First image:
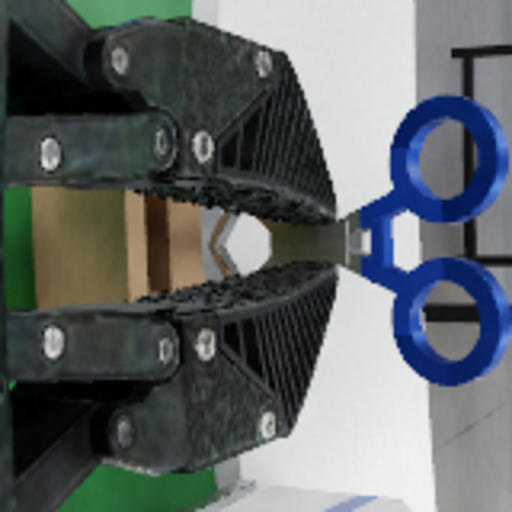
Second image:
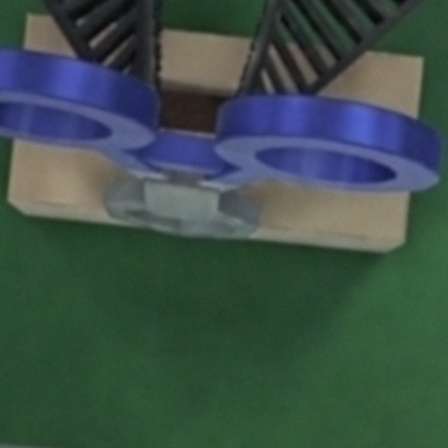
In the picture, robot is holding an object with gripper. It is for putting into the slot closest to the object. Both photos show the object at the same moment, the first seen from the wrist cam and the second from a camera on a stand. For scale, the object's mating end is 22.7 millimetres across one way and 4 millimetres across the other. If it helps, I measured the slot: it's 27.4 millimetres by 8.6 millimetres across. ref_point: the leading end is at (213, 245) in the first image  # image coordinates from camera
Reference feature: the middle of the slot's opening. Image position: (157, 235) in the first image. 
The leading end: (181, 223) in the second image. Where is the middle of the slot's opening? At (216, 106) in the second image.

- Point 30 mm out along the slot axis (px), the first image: (258, 232)
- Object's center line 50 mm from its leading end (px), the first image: (374, 242)
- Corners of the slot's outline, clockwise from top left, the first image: (143, 176), (167, 177), (171, 292), (148, 296)
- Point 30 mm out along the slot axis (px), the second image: (218, 81)
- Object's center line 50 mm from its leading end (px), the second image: (185, 155)
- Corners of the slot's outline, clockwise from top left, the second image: (129, 68), (308, 88), (302, 144), (123, 124)
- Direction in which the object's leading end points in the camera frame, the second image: [-0.08, 0.15, 0.99]
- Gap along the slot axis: 2.7 mm
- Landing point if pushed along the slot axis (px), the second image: (181, 224)
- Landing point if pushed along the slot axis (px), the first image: (204, 245)
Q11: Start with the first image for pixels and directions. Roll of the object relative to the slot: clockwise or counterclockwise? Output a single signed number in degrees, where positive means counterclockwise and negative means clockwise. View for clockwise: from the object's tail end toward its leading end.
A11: -2.7
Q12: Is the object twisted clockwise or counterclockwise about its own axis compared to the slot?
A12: Clockwise
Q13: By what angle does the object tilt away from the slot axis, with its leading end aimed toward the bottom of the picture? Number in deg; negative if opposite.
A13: 0.1
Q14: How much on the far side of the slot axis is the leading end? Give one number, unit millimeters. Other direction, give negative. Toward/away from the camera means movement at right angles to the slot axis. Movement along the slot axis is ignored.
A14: 18.6
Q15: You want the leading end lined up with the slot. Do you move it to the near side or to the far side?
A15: Near side
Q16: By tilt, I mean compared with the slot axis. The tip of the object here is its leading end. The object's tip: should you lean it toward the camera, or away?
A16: toward
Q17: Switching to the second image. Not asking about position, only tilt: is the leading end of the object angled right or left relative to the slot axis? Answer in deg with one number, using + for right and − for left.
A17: -1.0
